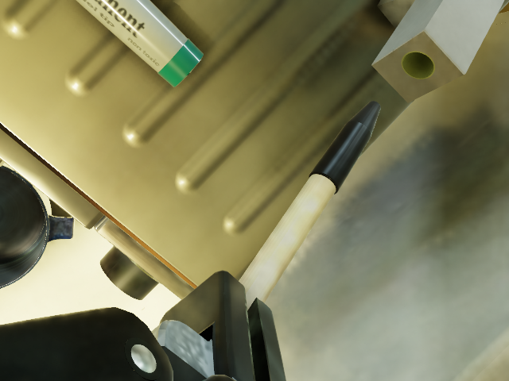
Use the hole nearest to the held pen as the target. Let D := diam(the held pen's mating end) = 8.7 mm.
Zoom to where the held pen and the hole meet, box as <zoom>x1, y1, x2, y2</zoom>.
<zoom>270, 30, 470, 230</zoom>
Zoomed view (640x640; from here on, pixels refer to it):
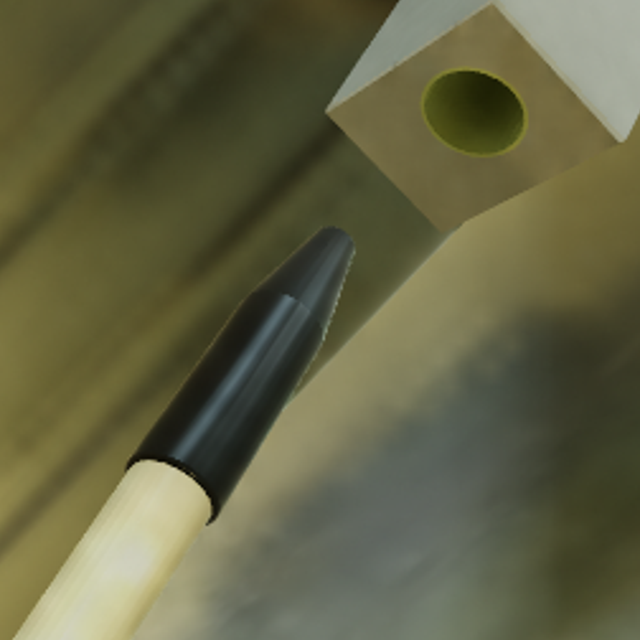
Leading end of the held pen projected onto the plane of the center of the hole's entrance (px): (402, 136)
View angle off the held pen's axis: 48°

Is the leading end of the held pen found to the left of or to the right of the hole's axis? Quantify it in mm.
Left, 4.7 mm
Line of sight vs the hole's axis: 42°

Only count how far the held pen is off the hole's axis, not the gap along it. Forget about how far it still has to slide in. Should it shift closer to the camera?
Yes
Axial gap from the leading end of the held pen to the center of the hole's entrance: 15.9 mm
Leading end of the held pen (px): (336, 241)
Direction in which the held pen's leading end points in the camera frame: [0.54, -0.72, 0.44]

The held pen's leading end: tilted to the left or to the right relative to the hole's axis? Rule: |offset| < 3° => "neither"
neither

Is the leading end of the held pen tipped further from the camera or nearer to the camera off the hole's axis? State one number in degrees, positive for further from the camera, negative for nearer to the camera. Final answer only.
1
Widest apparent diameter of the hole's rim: 102 px
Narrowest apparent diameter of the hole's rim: 79 px
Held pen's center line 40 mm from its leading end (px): (134, 546)
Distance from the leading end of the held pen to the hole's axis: 8.4 mm
